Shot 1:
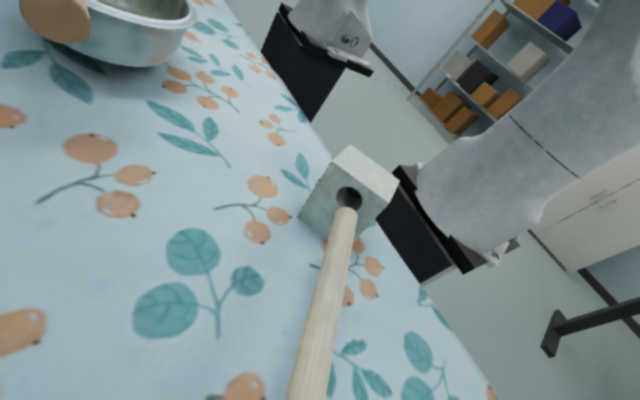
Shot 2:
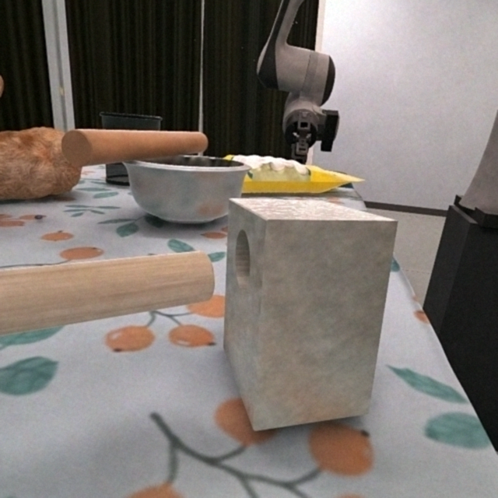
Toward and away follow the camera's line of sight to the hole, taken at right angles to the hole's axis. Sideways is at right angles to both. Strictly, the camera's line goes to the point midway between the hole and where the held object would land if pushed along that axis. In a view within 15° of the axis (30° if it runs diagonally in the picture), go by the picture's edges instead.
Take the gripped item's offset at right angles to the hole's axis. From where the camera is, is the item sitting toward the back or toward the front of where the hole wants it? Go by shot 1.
back
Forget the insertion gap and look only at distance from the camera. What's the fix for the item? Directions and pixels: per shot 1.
Move it toward the camera.
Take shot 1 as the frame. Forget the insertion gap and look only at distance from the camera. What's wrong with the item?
Too far from the camera.
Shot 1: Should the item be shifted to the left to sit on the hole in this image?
Yes
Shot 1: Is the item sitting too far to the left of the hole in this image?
No
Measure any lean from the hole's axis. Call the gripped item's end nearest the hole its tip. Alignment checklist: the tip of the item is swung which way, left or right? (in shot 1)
left
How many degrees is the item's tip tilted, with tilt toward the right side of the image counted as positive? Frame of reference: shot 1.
-14°
